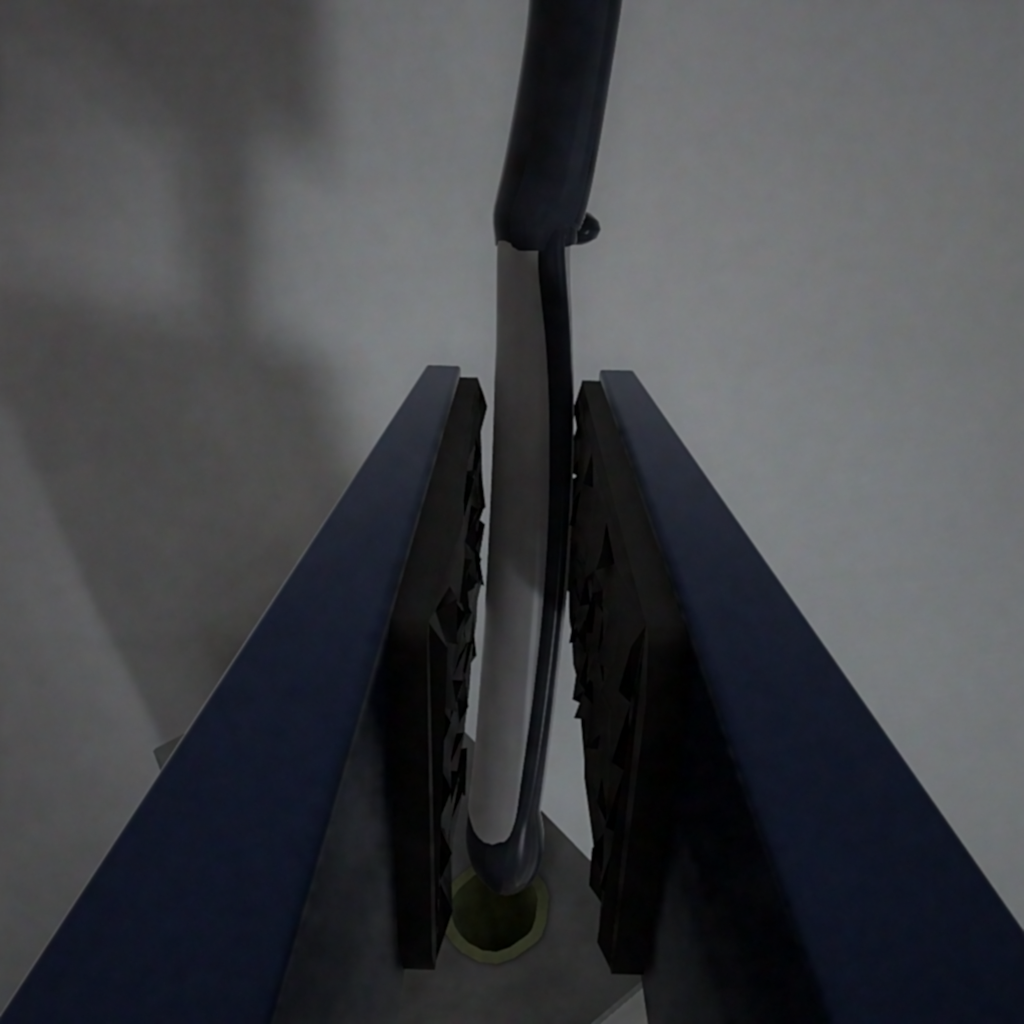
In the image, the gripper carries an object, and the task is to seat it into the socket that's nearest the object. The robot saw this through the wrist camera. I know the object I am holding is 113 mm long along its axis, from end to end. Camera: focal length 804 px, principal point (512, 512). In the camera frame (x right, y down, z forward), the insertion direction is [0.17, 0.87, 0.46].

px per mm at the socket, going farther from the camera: 6.3
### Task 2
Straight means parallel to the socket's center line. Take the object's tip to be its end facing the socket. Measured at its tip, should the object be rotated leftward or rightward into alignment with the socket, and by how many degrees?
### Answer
Rightward, 13°
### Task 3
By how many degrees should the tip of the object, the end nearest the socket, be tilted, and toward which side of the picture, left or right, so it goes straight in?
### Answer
13° to the right
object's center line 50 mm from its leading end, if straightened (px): (421, 554)
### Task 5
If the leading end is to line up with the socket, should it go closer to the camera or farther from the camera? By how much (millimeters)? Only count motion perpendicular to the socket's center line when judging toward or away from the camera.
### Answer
farther, 0.6 mm
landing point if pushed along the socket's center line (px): (511, 906)
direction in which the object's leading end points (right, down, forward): [-0.05, 0.91, 0.41]
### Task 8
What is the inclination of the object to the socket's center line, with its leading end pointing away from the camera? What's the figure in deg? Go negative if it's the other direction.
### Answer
0
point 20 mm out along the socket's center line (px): (466, 805)
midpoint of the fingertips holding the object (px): (526, 486)
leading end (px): (502, 871)
